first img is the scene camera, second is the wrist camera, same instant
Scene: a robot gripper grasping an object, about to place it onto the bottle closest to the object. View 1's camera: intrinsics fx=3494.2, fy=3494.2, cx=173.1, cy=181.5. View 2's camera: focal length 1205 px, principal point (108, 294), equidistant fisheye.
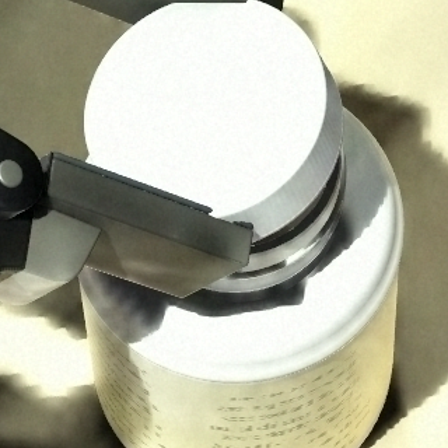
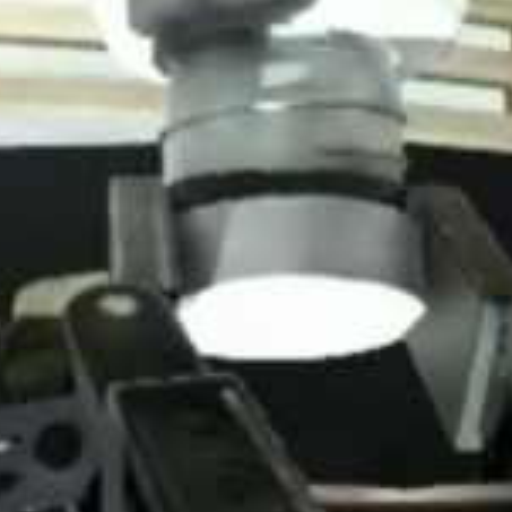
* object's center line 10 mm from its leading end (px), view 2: (287, 314)
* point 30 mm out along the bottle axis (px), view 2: (283, 398)
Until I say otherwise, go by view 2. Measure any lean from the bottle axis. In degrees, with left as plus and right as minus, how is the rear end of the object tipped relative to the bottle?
-2.1°
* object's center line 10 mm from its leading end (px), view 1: (205, 108)
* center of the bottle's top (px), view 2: (284, 190)
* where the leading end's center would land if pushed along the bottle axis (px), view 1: (222, 157)
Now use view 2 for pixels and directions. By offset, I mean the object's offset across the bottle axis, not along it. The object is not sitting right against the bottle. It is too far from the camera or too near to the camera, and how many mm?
Too near to the camera, by 2 mm.
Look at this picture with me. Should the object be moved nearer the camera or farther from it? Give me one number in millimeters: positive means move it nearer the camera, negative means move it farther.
-2 mm
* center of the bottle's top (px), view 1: (233, 157)
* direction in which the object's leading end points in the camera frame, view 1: [0.26, 0.41, 0.87]
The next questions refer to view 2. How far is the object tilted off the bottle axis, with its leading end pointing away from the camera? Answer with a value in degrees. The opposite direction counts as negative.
12.9
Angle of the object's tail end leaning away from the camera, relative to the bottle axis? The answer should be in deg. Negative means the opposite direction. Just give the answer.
-12.9
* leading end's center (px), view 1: (221, 135)
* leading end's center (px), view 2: (284, 247)
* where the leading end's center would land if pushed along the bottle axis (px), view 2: (284, 188)
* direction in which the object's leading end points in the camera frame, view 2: [0.01, -0.95, 0.31]
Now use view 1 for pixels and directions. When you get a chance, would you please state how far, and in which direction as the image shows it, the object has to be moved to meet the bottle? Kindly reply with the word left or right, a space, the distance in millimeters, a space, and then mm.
right 2 mm
